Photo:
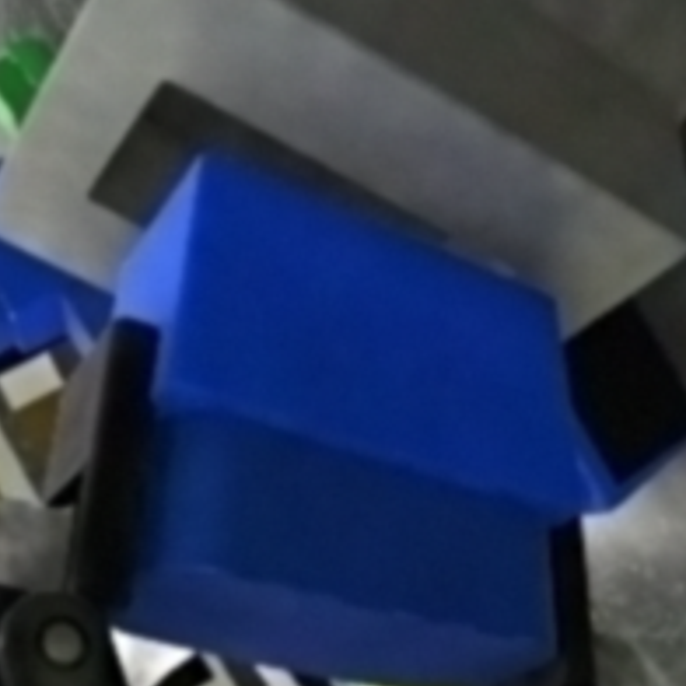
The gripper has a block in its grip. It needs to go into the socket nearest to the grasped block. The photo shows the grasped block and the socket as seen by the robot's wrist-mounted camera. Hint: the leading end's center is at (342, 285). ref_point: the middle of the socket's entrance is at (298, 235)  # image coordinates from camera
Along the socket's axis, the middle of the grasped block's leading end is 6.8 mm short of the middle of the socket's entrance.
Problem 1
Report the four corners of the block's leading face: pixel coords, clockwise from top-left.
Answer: (204, 147), (559, 298), (446, 389), (119, 269)

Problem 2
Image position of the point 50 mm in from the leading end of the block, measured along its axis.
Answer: (334, 584)

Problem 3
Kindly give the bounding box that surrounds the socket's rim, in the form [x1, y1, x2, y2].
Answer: [84, 77, 519, 358]

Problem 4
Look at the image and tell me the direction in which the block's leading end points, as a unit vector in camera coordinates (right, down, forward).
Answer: [0.05, -0.70, 0.71]

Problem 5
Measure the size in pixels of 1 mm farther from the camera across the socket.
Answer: 4.1

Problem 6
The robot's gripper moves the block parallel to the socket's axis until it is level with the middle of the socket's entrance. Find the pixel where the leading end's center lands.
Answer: (347, 253)

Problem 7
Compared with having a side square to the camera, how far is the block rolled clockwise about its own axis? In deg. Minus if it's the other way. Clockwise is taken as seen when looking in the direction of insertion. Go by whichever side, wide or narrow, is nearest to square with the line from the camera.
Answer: 31

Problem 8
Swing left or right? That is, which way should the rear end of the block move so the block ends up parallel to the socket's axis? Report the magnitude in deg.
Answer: left, 7°

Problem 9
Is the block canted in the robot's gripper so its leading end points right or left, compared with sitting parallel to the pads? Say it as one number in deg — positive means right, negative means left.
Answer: 0

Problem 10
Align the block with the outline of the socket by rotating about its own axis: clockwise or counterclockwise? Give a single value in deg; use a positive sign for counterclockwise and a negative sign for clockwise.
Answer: -1
